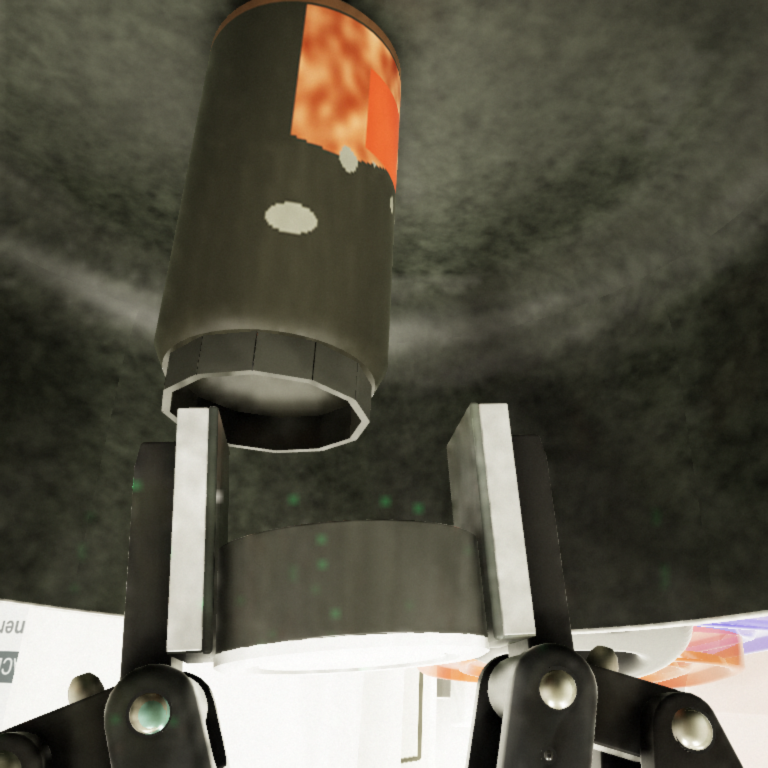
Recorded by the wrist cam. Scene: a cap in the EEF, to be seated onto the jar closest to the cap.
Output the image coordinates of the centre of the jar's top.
(265, 416)

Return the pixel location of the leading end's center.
(347, 551)

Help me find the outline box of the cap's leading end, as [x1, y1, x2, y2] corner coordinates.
[214, 518, 476, 575]

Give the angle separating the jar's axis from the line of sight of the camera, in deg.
67.6

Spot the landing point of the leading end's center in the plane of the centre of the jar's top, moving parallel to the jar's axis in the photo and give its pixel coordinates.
(356, 419)

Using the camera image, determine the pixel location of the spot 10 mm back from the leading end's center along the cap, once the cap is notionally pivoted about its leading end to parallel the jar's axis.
(343, 616)

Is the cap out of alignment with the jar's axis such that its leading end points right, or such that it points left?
Left

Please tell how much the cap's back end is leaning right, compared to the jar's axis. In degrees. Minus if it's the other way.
6.5

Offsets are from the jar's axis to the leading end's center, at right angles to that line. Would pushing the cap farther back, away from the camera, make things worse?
No

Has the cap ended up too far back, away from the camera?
No

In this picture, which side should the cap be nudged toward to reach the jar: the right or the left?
It should be nudged toward the left.

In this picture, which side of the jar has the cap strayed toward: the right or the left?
It has strayed toward the right.

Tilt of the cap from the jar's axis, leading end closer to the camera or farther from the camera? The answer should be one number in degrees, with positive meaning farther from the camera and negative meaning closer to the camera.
-1.3
